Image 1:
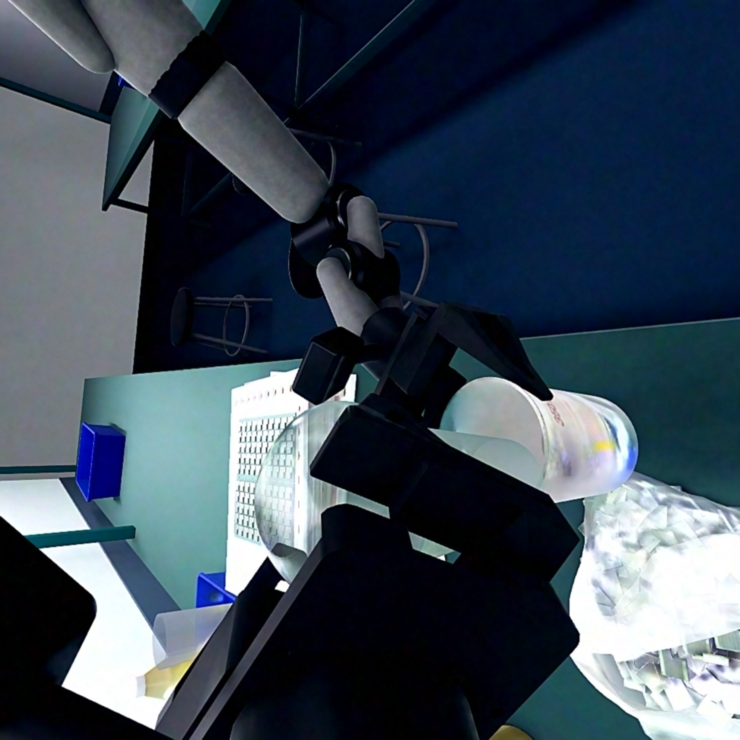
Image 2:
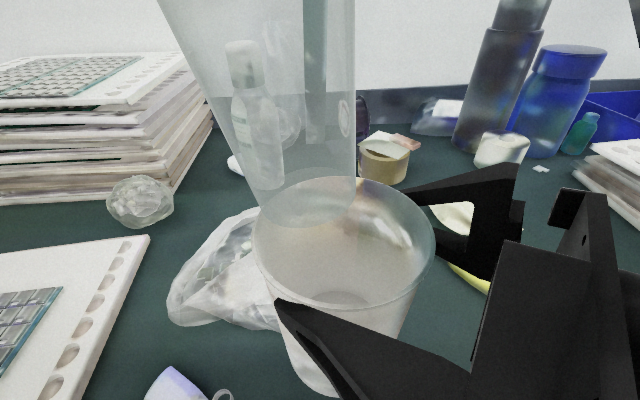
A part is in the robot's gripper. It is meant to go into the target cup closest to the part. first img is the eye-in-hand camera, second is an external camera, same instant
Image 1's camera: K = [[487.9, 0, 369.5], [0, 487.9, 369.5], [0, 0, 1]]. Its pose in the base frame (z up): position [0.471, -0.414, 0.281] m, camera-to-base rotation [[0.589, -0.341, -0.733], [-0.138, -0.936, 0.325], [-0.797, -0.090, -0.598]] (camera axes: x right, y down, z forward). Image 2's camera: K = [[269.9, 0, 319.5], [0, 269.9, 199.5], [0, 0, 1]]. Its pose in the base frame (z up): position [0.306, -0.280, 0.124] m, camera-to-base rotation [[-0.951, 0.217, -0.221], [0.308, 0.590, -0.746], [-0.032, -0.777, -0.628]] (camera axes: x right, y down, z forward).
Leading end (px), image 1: (503, 482)
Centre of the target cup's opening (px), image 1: (486, 445)
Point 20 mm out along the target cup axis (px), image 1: (465, 445)
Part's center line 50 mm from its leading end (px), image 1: (453, 487)
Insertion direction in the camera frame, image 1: [0.80, 0.09, 0.60]
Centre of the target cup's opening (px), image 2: (341, 225)
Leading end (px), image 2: (307, 193)
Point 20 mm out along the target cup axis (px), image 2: (342, 193)
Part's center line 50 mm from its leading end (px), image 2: (286, 102)
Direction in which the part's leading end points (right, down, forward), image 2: [0.16, 0.76, 0.63]
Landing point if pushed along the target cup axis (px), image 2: (308, 199)
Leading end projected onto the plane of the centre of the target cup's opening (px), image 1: (507, 481)
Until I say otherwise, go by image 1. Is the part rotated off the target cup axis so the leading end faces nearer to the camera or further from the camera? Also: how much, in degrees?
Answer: Further, 7.1°
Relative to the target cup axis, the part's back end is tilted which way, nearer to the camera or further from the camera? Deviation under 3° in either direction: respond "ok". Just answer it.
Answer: Nearer
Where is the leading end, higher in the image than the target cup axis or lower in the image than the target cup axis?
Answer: Lower
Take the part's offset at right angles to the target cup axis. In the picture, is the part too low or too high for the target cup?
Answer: It's too low in the picture.
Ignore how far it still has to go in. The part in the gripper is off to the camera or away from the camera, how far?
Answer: To the camera, 14.0 mm.
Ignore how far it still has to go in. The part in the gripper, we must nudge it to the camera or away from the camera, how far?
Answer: Away from the camera, 14.0 mm.
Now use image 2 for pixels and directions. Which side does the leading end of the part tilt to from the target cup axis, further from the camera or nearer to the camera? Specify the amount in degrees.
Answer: Further, 0.4°
